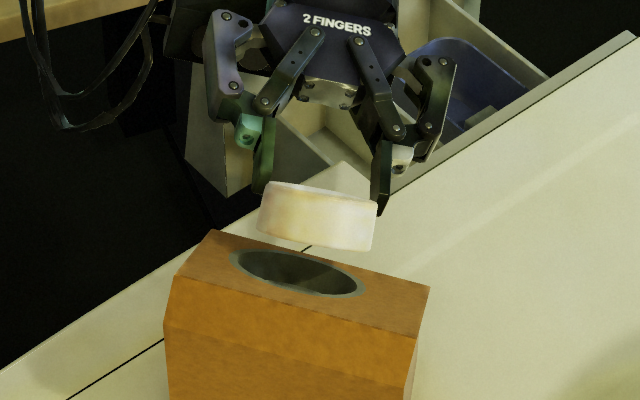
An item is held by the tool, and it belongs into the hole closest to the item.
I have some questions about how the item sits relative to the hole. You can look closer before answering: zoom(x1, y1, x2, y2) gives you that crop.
zoom(170, 150, 390, 370)
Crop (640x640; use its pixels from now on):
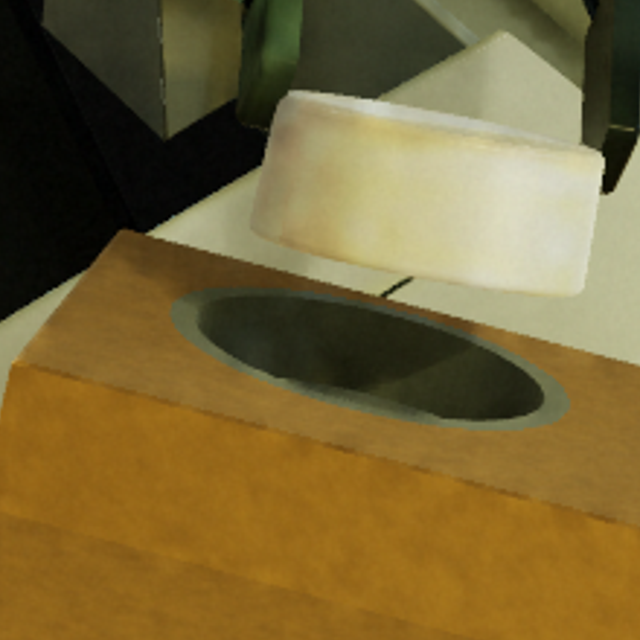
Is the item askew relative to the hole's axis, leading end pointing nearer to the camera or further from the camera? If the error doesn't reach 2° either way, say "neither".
nearer
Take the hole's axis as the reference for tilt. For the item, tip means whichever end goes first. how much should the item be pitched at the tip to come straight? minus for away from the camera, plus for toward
-9.5°
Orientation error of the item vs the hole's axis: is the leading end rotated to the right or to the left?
right
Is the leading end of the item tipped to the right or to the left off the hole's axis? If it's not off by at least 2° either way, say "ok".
right
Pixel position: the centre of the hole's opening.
(370,356)
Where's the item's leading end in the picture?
(414,264)
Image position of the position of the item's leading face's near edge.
(409,278)
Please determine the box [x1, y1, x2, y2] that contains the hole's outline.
[195, 295, 543, 420]
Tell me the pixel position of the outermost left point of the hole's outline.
(195,313)
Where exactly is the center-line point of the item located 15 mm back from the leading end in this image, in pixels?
(430,183)
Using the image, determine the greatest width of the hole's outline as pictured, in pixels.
357
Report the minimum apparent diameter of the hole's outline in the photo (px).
94
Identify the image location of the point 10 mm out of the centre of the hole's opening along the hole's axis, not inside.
(382,304)
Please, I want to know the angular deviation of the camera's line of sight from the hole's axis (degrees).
74.8
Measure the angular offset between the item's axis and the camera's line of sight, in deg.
85.2
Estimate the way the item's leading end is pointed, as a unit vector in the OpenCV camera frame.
[-0.19, 0.98, 0.06]
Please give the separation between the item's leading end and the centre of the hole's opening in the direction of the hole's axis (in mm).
18.0
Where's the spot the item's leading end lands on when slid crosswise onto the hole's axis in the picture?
(393,263)
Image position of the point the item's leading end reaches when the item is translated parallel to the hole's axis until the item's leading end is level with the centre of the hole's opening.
(391,357)
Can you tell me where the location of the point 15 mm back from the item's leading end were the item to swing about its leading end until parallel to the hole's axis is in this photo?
(433,186)
